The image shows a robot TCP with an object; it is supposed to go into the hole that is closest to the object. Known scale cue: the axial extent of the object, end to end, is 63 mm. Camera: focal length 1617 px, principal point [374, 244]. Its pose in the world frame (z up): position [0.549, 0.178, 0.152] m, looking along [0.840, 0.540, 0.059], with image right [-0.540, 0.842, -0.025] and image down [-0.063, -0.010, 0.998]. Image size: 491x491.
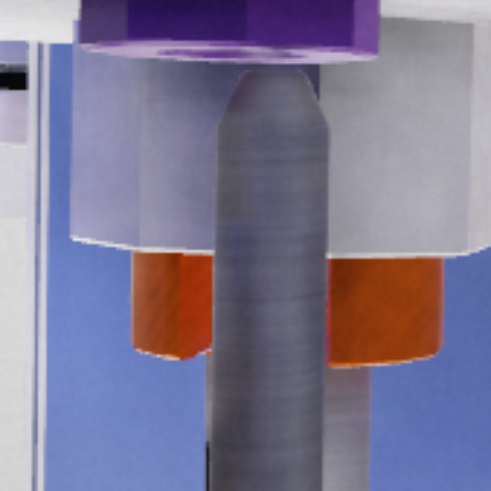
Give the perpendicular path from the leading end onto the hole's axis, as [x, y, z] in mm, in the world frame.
[7.2, 0.8, 0.0]
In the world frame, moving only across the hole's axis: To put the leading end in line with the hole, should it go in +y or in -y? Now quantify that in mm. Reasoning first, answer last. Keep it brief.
Move right ≈ -2.7 mm, along [-0.47, 0.88, 0.00]
Move away from the camera ≈ 6.7 mm, along [0.88, 0.47, 0.00]
y: -2.7 × 0.88 + 6.7 × 0.47 = 0.8 mm
Answer: +y, 0.8 mm
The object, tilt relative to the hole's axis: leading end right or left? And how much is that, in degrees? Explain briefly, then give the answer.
Leading end at [274, 70]
20 mm back along its center line: [267, 396]
If it were straight, that would be at [267, 395]
The difference has a component of 0.4 px right
At about 16.25 px/mm, that's 0.4 / 16.25 = 0.0 mm
Its tail end leans asin(0.0 / 20) = 0° that way
Answer: 0°
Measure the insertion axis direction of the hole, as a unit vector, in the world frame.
[0.00, 0.00, -1.00]
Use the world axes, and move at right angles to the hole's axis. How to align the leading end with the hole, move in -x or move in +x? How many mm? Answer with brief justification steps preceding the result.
Move right ≈ -2.7 mm, along [-0.47, 0.88, 0.00]
Move away from the camera ≈ 6.7 mm, along [0.88, 0.47, 0.00]
x: -2.7 × -0.47 + 6.7 × 0.88 = 7.2 mm
Answer: +x, 7.2 mm
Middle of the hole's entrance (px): [231, 54]
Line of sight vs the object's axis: 86°
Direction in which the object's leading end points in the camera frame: [0.02, -1.00, -0.04]
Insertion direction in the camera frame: [0.03, -1.00, -0.06]
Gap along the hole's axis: 1.2 mm
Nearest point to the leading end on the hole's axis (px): [230, 73]
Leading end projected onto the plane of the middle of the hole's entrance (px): [274, 49]
